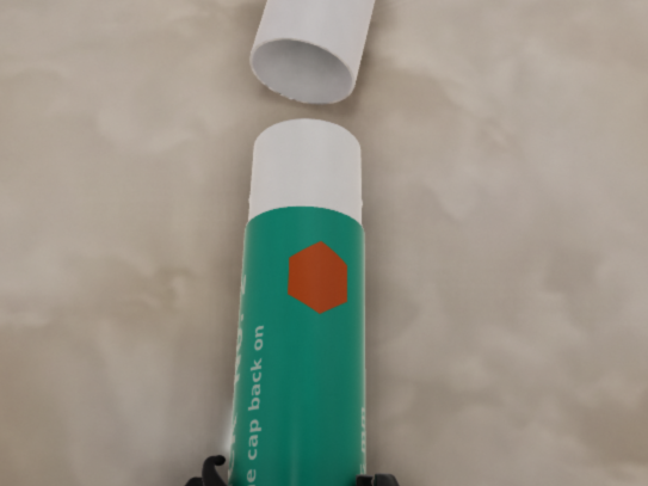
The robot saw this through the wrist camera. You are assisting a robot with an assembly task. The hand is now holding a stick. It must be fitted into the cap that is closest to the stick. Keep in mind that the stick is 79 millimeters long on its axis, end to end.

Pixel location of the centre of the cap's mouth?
(302, 73)
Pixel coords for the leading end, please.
(307, 149)
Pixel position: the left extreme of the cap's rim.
(252, 58)
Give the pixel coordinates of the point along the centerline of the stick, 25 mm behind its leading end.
(303, 287)
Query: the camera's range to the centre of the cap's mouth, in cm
13.6 cm
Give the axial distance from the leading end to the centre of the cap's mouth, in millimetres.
16
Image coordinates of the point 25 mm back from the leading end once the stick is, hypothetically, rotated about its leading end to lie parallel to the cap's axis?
(270, 288)
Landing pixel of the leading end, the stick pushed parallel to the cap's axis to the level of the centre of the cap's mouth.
(329, 67)
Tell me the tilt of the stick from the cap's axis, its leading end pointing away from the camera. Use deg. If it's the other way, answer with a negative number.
7
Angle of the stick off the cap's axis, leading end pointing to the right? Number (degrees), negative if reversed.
-11
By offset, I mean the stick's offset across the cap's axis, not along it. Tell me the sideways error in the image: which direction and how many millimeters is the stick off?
Right, 4 mm
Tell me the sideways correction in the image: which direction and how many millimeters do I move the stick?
Left, 4 mm
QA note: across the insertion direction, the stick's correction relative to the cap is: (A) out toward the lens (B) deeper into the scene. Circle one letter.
B
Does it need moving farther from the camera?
Yes.
